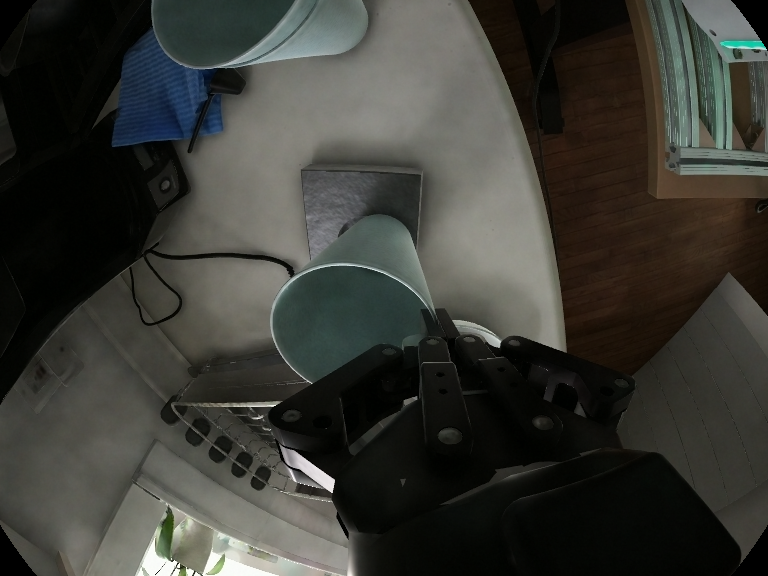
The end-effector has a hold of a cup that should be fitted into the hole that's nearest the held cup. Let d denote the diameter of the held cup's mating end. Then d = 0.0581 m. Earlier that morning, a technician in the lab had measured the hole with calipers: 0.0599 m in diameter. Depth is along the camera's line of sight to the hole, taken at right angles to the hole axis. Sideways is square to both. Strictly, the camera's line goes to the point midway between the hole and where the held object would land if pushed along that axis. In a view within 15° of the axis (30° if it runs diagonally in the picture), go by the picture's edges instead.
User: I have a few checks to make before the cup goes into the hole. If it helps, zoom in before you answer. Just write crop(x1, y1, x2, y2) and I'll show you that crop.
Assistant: crop(230, 170, 470, 410)
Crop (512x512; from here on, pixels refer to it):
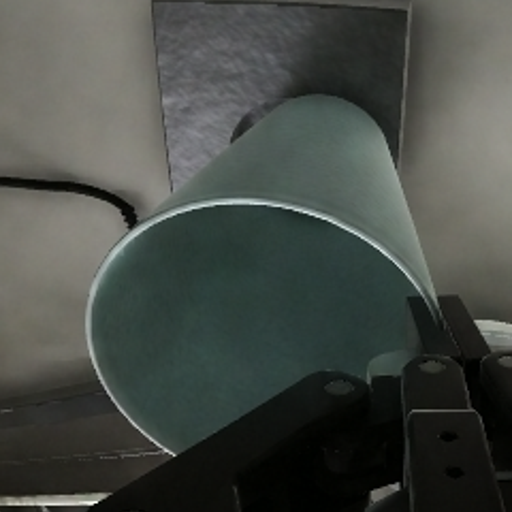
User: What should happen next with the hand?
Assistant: Tilt the cup's back end 3 degrees left and 7 degrees away from the camera, pivoting on its leading end. Shift the cup 7.8 mm left and 9.8 mm away from the camera. Then slide it straight in.
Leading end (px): [320, 159]
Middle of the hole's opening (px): [296, 164]
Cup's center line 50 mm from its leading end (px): [304, 215]
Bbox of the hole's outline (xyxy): [228, 98, 367, 224]
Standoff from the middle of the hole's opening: 5.0 mm
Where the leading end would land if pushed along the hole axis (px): [322, 154]
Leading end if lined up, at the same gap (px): [294, 169]
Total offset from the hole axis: 12.5 mm
